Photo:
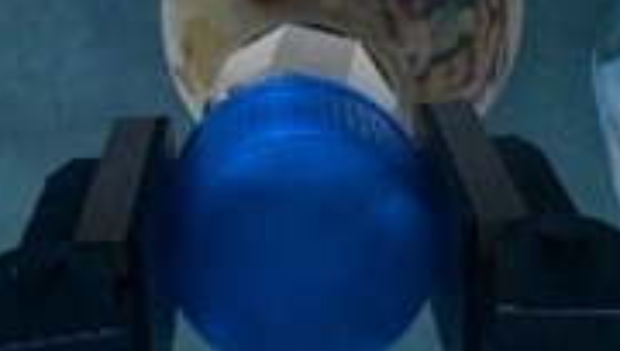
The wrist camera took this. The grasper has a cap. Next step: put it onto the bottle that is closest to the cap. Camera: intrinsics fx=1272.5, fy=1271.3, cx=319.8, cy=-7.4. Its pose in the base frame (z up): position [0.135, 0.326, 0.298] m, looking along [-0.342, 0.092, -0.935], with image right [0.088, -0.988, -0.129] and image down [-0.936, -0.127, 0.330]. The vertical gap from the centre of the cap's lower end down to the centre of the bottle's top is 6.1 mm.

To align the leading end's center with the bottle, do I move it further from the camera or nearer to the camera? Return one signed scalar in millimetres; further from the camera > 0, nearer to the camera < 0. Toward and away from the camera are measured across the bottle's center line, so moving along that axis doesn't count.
-1.1
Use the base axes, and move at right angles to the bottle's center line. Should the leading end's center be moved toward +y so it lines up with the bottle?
yes
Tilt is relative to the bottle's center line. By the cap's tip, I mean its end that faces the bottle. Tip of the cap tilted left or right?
Left
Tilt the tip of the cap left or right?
Right
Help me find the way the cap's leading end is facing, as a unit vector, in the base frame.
[-0.11, 0.18, -0.98]
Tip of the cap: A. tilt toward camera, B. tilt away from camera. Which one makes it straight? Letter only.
A
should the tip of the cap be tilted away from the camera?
no
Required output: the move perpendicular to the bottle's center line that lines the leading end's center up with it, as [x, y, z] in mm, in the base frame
[1.6, 2.3, 0.0]
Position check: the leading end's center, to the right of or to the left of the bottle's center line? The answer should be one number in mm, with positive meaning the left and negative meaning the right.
-2.6
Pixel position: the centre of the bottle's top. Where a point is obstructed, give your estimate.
[287, 158]
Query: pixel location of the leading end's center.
[297, 195]
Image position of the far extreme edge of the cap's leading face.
[264, 307]
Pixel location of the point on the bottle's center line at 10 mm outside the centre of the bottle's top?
[274, 196]
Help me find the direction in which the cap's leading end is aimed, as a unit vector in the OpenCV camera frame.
[-0.06, -0.24, 0.97]
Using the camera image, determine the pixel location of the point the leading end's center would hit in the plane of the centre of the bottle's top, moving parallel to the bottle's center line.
[304, 172]
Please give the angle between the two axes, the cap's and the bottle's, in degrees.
12
